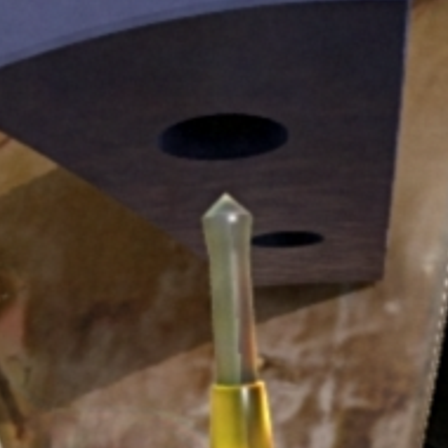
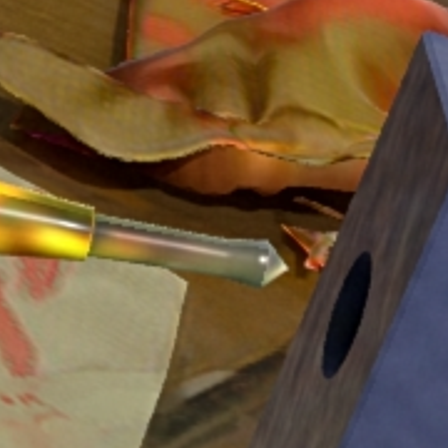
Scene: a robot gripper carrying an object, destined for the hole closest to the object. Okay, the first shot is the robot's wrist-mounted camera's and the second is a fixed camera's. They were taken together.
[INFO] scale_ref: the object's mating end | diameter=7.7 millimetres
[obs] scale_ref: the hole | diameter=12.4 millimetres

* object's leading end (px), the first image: (225, 193)
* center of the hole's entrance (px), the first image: (223, 139)
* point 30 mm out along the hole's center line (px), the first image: (240, 434)
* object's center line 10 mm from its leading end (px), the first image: (231, 296)
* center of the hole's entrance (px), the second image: (346, 315)
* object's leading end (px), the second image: (288, 269)
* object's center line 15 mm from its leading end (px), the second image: (126, 241)
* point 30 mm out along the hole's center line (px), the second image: (38, 217)
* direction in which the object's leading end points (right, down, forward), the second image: [0.97, 0.18, 0.18]
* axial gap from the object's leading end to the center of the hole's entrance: 6.9 mm
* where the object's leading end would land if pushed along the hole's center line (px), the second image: (358, 291)
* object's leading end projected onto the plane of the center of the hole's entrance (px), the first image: (221, 128)

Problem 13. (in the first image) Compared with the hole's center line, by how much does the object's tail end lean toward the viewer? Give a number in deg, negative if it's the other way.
-9

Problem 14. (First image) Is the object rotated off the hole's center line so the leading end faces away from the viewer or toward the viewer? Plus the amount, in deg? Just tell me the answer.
9° toward

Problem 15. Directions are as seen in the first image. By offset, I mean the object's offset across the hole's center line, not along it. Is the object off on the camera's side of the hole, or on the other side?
the camera's side
